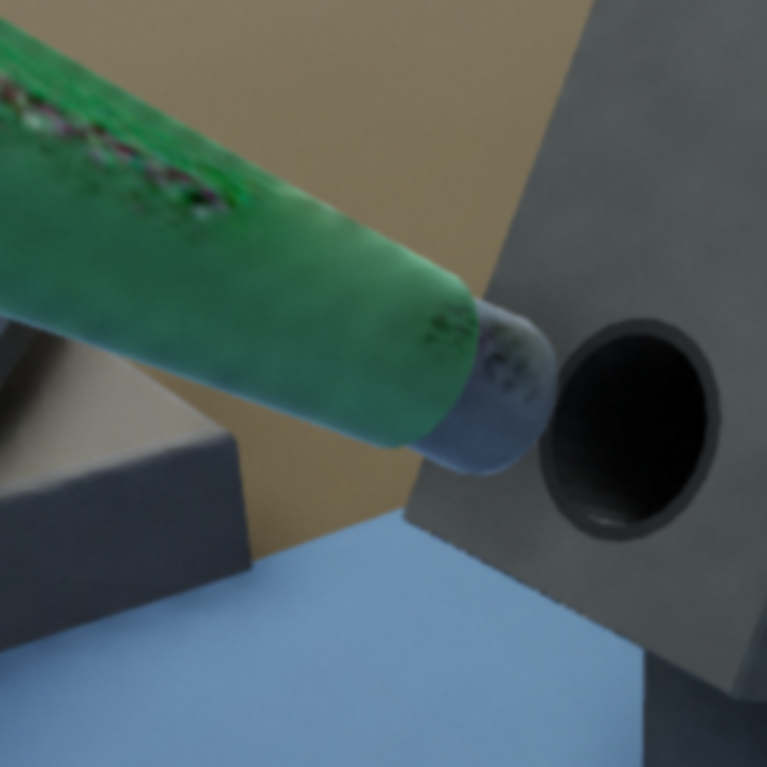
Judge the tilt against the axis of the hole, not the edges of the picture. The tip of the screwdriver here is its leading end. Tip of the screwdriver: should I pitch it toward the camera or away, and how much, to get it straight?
Away, 6°
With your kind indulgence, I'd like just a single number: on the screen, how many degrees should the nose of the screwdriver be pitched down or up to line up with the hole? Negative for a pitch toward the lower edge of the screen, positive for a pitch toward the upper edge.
+6°
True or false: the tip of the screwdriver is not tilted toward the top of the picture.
True
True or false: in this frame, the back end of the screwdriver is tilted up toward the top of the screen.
True
